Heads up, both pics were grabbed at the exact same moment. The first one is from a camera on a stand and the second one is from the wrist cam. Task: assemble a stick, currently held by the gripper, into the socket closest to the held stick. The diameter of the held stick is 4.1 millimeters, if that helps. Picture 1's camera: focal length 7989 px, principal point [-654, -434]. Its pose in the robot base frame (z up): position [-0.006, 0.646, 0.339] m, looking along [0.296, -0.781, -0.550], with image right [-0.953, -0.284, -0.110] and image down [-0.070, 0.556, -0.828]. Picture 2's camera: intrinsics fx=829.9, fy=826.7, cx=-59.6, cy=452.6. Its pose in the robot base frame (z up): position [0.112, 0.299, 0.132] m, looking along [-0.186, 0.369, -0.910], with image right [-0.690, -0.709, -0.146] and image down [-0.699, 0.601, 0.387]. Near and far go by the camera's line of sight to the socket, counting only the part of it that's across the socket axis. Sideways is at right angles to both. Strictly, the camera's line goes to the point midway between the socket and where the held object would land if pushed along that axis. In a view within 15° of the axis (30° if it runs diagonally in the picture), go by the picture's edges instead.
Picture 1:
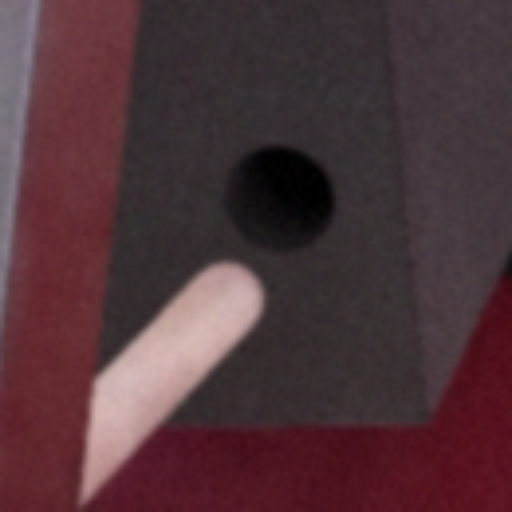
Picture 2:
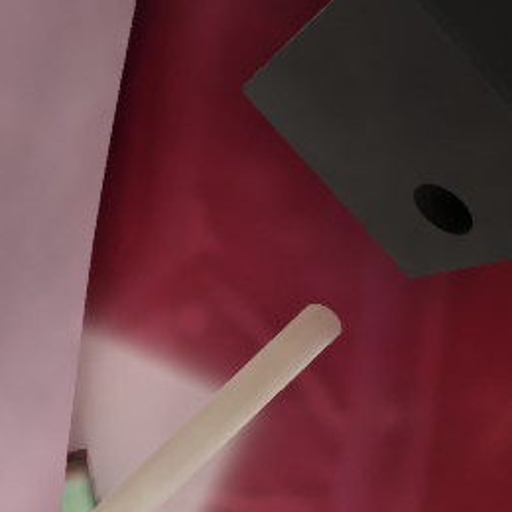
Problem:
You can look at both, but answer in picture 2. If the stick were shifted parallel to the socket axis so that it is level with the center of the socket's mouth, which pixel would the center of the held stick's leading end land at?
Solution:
[441, 210]

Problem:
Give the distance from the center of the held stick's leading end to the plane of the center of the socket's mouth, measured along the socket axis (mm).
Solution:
15.1

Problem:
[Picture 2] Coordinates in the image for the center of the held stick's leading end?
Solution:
[326, 317]

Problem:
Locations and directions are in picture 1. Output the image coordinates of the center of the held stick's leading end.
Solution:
[230, 296]

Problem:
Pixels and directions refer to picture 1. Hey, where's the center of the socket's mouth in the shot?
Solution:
[279, 199]

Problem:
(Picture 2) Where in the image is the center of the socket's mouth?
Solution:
[442, 209]

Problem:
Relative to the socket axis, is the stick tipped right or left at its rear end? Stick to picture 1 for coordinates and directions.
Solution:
Left

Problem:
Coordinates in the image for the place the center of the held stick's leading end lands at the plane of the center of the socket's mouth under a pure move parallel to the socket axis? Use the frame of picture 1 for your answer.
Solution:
[281, 203]

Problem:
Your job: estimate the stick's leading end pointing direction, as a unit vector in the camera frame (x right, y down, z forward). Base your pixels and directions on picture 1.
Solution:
[0.34, -0.16, 0.93]

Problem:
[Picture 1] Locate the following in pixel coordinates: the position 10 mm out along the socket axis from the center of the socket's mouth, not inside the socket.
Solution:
[245, 259]

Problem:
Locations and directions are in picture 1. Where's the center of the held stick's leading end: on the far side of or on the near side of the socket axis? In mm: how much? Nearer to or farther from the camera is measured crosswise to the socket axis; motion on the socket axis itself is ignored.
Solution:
0.2 mm to the far side

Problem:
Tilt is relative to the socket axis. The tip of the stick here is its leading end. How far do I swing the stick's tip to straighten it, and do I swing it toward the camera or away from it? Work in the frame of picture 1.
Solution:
5.6°, toward the camera

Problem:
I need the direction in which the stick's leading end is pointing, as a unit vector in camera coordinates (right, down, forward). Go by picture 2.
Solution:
[0.73, -0.68, 0.05]

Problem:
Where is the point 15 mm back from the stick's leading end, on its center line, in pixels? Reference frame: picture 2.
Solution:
[220, 418]

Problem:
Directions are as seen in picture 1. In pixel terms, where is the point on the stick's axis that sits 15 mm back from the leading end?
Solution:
[167, 360]
